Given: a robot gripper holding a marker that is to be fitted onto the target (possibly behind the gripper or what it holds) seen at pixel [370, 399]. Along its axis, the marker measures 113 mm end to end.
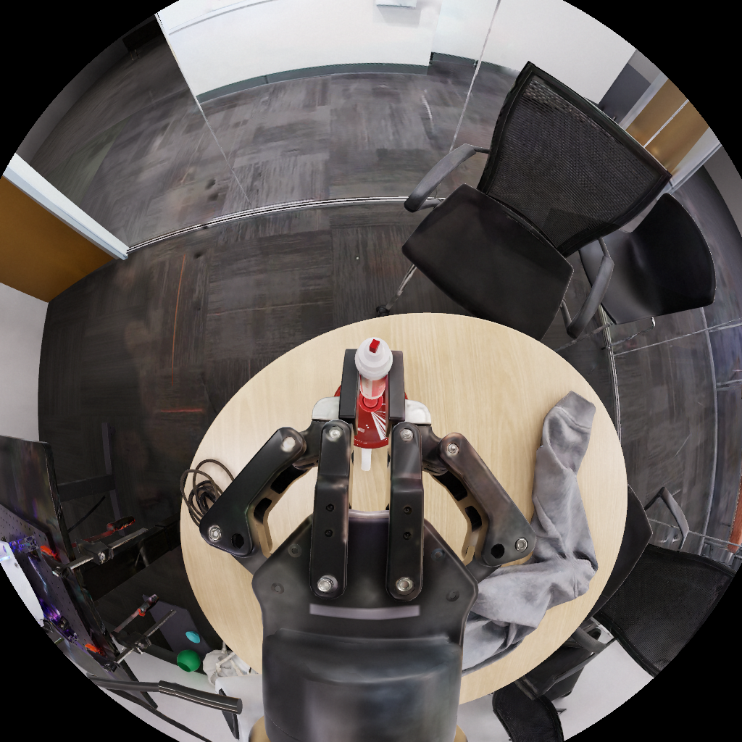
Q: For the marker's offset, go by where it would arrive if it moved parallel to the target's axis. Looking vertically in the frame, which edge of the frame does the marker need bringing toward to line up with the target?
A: The bottom edge
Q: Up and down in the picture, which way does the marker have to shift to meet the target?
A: Down
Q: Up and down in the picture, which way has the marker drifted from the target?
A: Up
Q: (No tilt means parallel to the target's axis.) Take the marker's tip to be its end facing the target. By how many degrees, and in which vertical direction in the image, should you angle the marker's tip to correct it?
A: 4° up
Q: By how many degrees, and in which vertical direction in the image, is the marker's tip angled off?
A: 4° down
